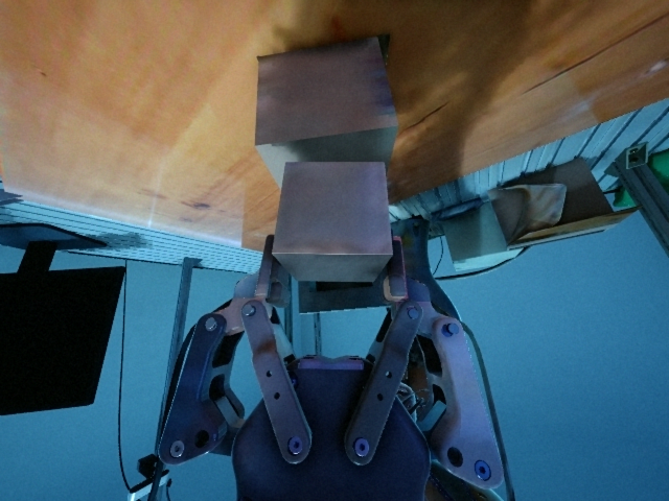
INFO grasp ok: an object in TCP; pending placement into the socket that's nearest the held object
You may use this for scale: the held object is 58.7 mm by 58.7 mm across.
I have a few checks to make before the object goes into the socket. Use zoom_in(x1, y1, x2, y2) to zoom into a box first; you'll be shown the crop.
zoom_in(240, 190, 380, 330)
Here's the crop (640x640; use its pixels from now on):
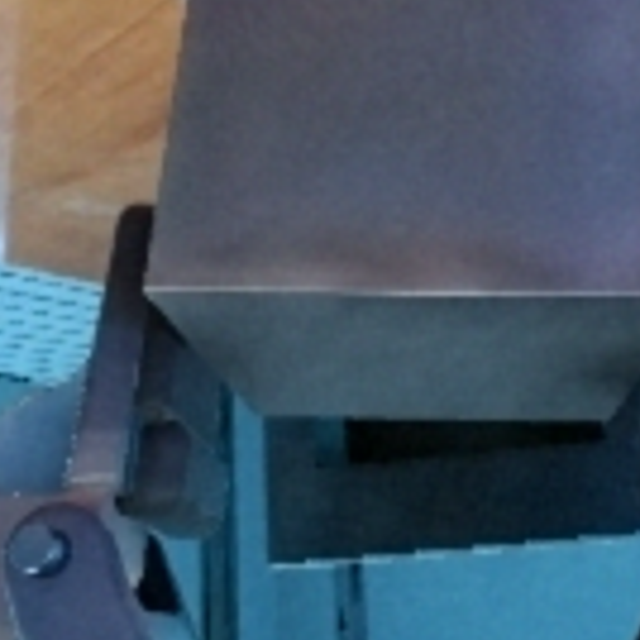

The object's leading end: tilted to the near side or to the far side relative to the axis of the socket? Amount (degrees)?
near side, 3°

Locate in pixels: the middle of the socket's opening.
[445, 314]

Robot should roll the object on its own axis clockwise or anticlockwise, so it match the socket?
anticlockwise

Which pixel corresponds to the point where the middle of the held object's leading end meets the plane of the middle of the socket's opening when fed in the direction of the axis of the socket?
[454, 313]

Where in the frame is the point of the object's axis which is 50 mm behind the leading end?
[426, 101]

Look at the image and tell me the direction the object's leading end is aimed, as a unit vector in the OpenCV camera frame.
[0.02, 0.37, 0.93]

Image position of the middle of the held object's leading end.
[434, 256]

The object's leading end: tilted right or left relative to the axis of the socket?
left

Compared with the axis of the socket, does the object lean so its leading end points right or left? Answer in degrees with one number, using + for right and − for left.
-6

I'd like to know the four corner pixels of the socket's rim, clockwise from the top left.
[303, 201], [567, 169], [605, 440], [315, 468]
